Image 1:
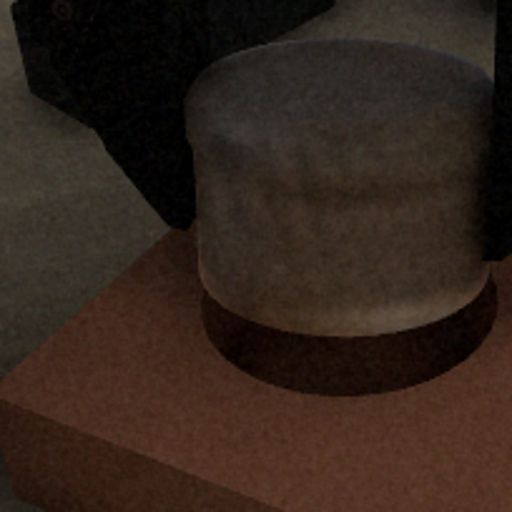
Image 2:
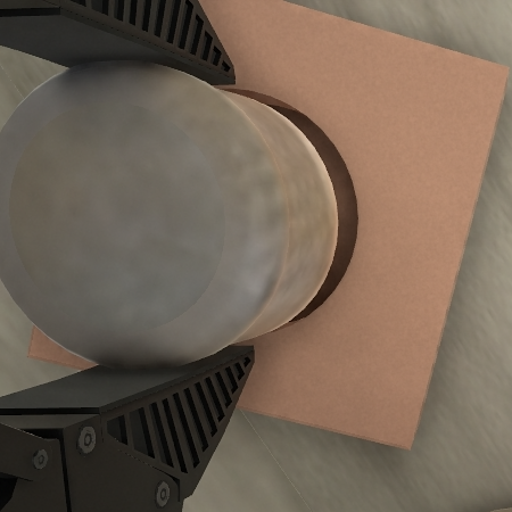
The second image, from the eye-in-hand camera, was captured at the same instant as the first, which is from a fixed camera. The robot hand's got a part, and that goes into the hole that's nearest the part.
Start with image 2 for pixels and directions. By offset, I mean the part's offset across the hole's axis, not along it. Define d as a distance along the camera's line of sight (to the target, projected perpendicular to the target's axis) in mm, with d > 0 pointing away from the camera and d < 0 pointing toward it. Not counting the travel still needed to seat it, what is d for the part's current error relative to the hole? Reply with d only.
0.9

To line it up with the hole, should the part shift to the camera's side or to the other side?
the camera's side

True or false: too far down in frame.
True

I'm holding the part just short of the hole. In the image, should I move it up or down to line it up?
up

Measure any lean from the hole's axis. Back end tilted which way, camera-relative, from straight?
Away from the camera.

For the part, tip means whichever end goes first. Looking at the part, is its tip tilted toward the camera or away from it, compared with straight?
toward
